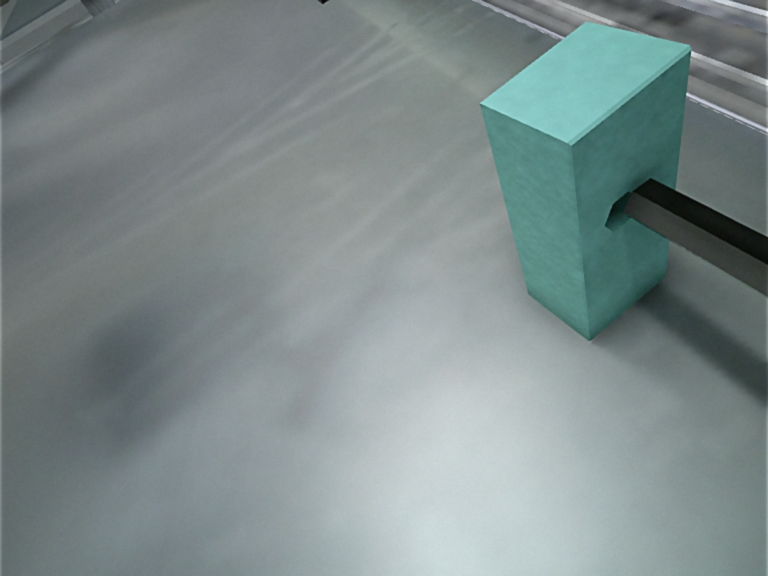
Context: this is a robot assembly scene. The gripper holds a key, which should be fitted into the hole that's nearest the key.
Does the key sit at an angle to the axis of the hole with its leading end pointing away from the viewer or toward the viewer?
Away
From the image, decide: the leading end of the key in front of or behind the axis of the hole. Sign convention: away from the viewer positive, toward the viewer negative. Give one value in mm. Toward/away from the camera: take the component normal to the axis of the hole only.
+1.0
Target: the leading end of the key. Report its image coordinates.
(641, 198)
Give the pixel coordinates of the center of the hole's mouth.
(622, 211)
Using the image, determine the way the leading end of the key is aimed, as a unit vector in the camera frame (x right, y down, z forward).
[-0.46, -0.57, 0.68]
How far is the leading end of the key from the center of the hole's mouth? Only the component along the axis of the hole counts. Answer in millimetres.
1.4 mm
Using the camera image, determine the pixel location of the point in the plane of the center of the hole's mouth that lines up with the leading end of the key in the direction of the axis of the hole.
(635, 195)
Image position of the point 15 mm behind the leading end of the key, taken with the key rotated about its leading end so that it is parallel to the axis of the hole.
(713, 233)
